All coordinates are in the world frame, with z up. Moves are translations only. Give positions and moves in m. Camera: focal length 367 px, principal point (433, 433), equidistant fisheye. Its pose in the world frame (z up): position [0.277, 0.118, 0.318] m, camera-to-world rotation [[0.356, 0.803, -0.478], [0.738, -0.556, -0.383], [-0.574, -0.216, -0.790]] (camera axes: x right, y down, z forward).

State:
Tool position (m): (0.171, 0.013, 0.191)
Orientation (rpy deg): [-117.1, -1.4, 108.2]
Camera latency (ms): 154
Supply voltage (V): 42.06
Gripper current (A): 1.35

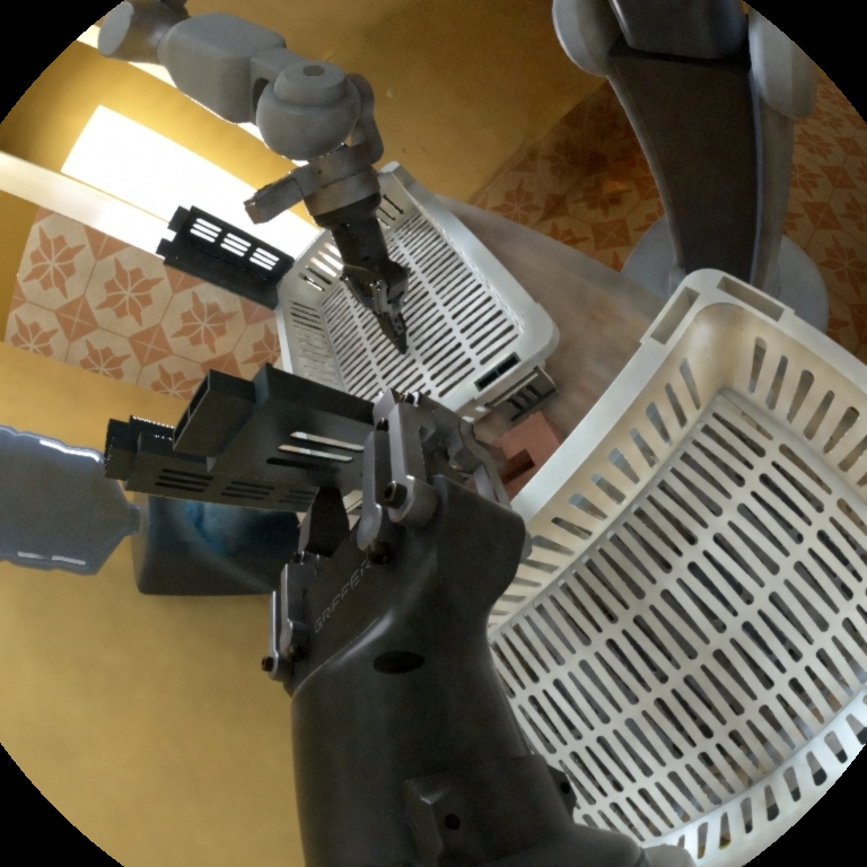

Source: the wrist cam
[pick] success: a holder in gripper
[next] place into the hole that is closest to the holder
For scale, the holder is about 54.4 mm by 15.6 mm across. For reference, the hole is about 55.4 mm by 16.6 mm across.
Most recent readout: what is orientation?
[-117.1, -1.4, 108.2]
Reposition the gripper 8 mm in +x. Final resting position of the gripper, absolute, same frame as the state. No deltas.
(0.179, 0.013, 0.191)
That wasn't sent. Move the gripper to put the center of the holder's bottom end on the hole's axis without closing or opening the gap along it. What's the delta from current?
(0.006, 0.011, 0.000)
